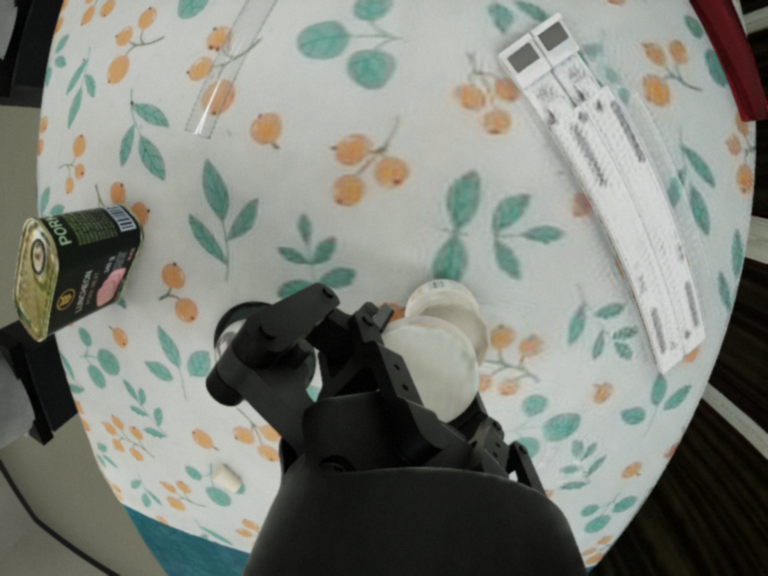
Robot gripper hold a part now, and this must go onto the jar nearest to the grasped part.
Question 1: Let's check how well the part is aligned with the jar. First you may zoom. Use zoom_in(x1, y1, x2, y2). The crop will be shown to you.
zoom_in(260, 240, 540, 520)
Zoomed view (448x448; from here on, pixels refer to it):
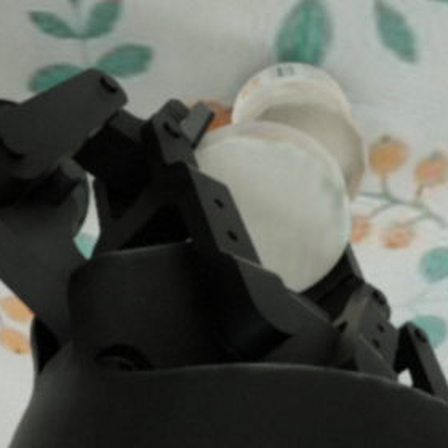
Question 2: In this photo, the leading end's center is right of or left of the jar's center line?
Left
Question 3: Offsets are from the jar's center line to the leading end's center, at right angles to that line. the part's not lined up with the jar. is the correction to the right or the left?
to the right
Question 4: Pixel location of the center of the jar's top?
(300, 166)
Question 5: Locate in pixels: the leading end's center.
(255, 206)
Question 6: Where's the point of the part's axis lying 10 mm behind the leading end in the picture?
(255, 223)
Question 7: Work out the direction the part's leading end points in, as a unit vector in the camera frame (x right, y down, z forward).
[0.09, -0.28, 0.96]
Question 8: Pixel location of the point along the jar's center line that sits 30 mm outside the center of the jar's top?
(309, 209)
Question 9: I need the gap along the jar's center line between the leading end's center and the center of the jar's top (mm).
27.2
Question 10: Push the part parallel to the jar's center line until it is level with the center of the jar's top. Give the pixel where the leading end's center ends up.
(254, 167)
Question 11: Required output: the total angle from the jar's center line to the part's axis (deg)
1
